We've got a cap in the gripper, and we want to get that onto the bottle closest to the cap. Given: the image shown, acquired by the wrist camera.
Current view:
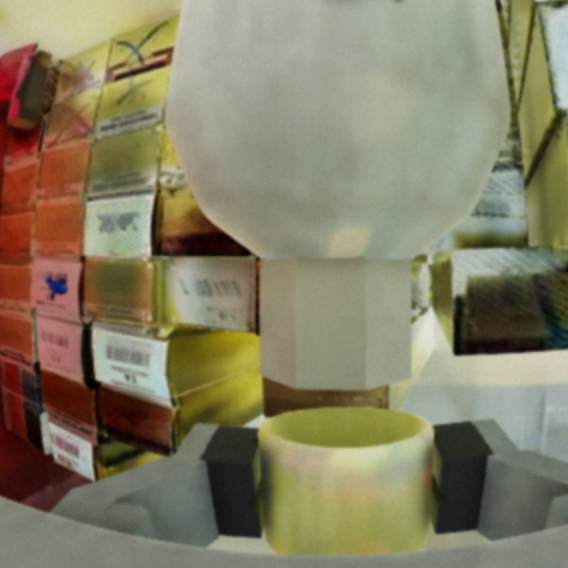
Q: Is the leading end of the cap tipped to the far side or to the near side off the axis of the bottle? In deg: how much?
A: far side, 5°
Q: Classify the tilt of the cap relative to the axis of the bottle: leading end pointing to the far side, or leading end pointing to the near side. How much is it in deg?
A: far side, 5°
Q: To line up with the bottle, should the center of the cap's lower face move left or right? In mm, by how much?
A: left, 1.6 mm
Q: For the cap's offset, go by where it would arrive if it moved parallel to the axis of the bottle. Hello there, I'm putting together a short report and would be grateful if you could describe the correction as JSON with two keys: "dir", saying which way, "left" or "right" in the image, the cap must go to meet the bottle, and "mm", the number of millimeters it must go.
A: {"dir": "left", "mm": 1.6}
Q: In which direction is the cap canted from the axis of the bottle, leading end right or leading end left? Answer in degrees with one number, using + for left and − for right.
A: 0
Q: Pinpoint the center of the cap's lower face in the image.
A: (346, 424)
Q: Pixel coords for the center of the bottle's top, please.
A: (337, 371)
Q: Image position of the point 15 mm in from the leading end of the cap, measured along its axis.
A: (346, 492)
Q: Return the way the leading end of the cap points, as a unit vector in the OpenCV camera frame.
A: [-0.01, -0.98, 0.19]
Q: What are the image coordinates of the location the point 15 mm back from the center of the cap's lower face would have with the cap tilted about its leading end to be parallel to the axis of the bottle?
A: (346, 490)
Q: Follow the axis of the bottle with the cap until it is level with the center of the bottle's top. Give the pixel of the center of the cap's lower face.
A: (345, 369)
